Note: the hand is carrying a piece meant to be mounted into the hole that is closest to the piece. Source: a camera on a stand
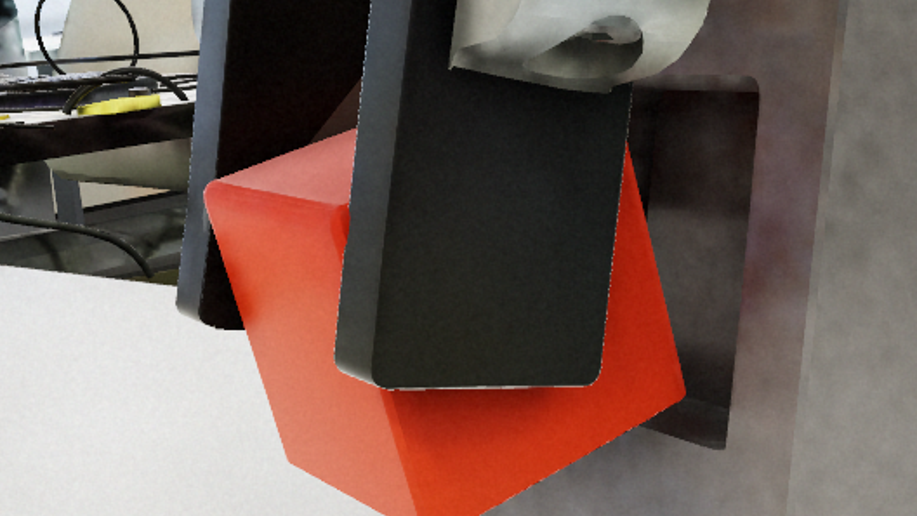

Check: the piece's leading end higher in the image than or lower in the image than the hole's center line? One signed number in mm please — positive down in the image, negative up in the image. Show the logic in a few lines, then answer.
Leading end at [565, 235], hole at [623, 245]
Gap along the axis ≈ 7.2 mm
Pushed straight in, it lands at [622, 238]
Its miss has a component of 6.5 px up in the image
Scale that way ≈ 9.75 px/mm
Offset = 6.5 / 9.75 = 0.7 mm
Final answer: -0.7
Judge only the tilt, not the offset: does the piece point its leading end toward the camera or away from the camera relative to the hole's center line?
Toward
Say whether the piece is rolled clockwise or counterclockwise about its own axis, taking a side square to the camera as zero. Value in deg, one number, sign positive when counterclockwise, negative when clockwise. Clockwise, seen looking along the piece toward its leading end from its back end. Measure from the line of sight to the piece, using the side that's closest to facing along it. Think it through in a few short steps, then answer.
Across its leading end, its midline runs from [529, 94] to [599, 369]
Square to the camera, that would run from [505, 101] to [625, 370]
So it's rolled about 19° clockwise
Final answer: -19
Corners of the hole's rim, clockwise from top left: [539, 71], [763, 75], [725, 454], [509, 383]
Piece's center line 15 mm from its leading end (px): [439, 292]
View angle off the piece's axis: 59°
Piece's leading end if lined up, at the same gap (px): [566, 242]
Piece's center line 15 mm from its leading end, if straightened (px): [434, 228]
